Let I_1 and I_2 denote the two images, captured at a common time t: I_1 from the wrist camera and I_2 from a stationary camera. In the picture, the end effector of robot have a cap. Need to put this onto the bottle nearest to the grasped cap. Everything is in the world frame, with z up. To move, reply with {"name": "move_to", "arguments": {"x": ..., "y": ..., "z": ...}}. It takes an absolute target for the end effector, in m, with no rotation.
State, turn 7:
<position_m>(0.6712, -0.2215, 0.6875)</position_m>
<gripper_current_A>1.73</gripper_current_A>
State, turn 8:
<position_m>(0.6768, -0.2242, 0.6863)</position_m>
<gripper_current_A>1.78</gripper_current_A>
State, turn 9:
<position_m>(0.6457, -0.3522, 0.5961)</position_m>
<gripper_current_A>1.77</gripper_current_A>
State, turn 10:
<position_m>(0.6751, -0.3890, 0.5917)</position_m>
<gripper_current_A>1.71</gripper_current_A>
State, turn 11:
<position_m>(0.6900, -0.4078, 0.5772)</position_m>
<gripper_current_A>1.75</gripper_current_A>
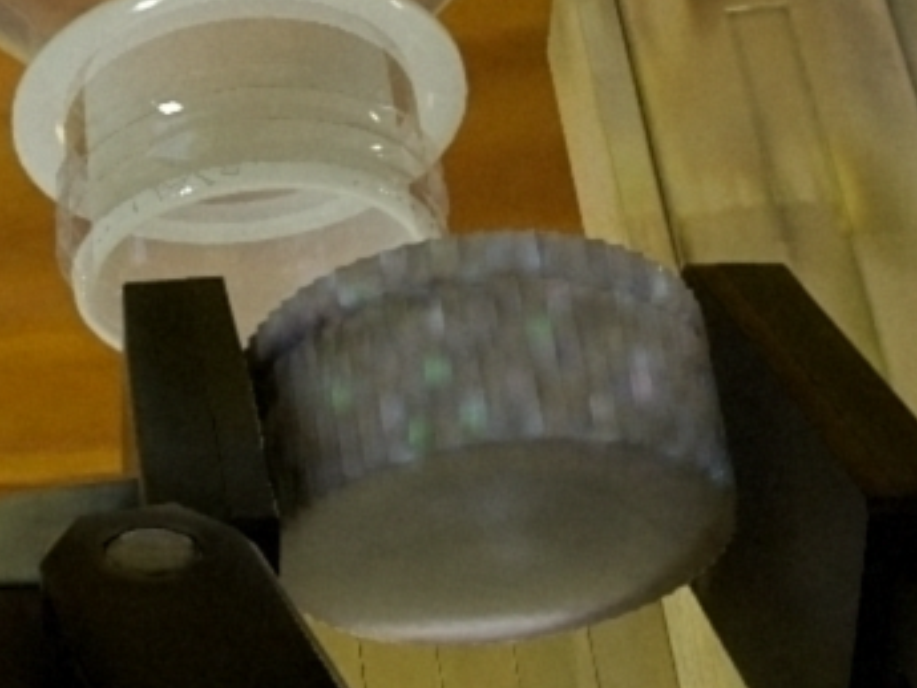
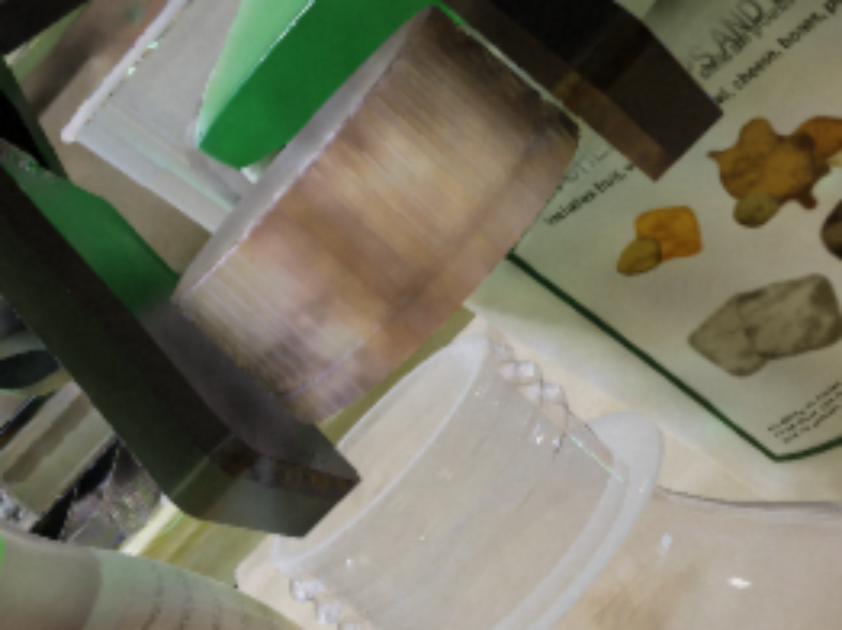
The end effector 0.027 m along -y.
{"name": "move_to", "arguments": {"x": 0.6900, "y": -0.4348, "z": 0.5772}}

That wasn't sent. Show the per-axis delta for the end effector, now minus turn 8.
(0.0132, -0.1836, -0.1091)

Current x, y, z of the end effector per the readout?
(0.6900, -0.4078, 0.5772)

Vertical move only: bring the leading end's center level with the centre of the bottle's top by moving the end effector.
{"name": "move_to", "arguments": {"x": 0.6900, "y": -0.4078, "z": 0.5710}}
